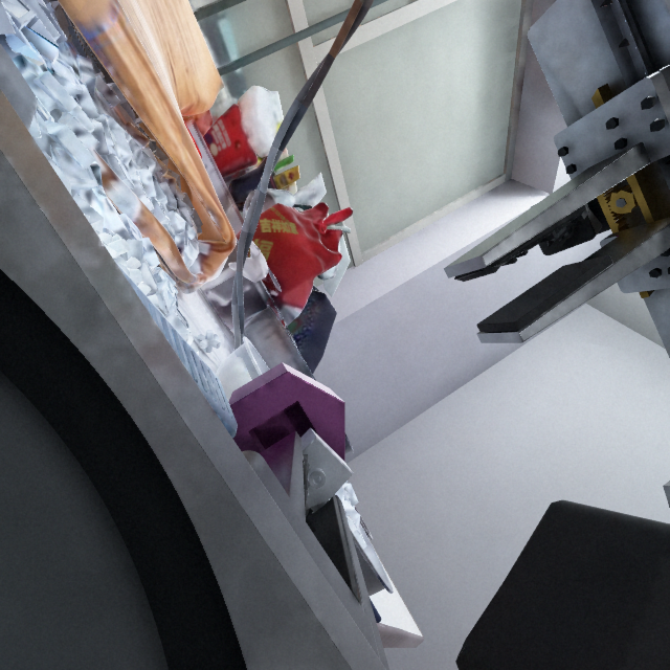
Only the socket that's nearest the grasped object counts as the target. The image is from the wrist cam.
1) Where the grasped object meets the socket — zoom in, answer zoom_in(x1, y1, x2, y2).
zoom_in(200, 380, 400, 580)
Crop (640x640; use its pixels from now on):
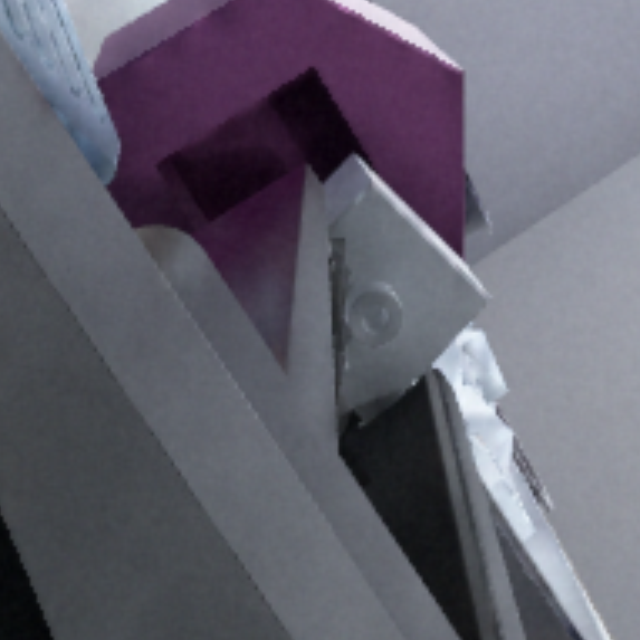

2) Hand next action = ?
Tilt the grasped object's rear end 2 deg farther from the camera, pivoting on its leading end. Turn it 14 deg clockwise, as seen from its rear end. Shift the grasped object 4.9 mm left and 9.9 mm closer to the camera. Then slide it straight in.

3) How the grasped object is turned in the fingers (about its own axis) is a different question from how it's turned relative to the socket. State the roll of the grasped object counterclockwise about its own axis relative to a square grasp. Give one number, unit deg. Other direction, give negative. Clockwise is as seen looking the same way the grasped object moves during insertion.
12

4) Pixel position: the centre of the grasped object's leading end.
[351, 266]

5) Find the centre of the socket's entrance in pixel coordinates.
[281, 189]

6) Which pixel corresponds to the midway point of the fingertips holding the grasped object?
[301, 336]

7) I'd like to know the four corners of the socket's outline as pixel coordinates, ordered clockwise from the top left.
[154, 164], [313, 66], [402, 214], [248, 314]

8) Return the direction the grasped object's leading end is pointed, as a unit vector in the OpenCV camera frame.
[-0.22, 0.02, 0.98]

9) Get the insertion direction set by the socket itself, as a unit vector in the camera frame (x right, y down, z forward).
[-0.20, -0.02, 0.98]

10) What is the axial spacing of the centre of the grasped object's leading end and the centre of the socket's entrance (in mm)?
2.8

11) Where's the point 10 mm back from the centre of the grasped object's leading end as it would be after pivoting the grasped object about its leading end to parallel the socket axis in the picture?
[364, 302]

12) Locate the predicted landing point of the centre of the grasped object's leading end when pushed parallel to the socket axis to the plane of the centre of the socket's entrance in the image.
[348, 257]
